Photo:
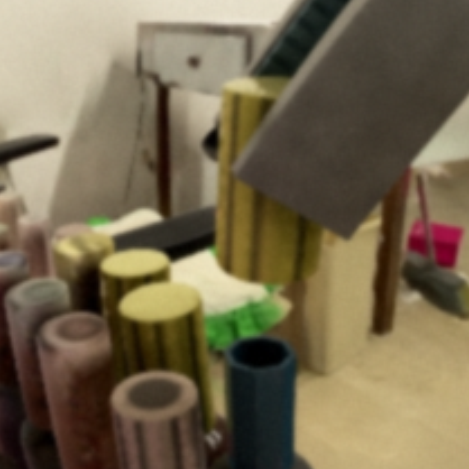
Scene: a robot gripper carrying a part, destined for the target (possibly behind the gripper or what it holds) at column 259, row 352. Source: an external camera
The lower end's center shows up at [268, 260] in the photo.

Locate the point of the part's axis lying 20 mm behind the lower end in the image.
[274, 164]
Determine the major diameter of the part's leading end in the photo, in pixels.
105
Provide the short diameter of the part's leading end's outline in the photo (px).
47
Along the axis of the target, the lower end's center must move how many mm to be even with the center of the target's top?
23.3 mm
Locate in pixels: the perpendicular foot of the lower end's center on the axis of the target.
[261, 254]
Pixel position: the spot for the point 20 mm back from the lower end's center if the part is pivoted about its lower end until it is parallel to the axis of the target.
[272, 162]
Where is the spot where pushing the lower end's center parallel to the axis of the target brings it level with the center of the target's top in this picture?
[266, 360]
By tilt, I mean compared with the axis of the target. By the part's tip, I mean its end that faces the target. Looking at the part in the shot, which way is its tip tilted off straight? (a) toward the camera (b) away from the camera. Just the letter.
b
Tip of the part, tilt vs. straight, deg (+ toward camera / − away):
-4°
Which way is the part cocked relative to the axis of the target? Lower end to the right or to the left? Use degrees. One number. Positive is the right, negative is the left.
-1
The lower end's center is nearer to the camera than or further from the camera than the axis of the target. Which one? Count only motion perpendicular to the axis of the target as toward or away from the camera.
Nearer
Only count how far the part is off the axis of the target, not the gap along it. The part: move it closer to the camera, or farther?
Farther
